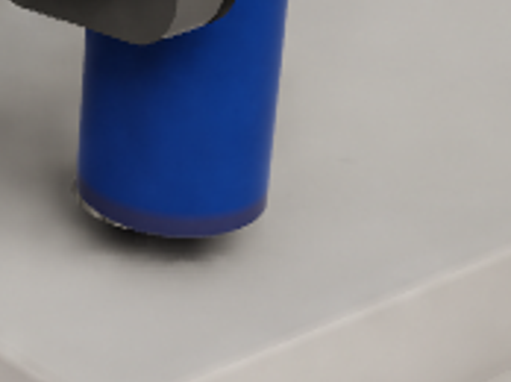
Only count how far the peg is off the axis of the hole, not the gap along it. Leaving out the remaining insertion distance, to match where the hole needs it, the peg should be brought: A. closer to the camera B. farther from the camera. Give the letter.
B

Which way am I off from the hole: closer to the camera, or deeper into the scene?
Closer to the camera.

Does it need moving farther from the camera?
Yes.

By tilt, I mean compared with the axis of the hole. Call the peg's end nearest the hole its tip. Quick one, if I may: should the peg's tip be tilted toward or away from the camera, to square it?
Toward

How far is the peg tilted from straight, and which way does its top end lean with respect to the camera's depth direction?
3.5 degrees, top end toward the camera
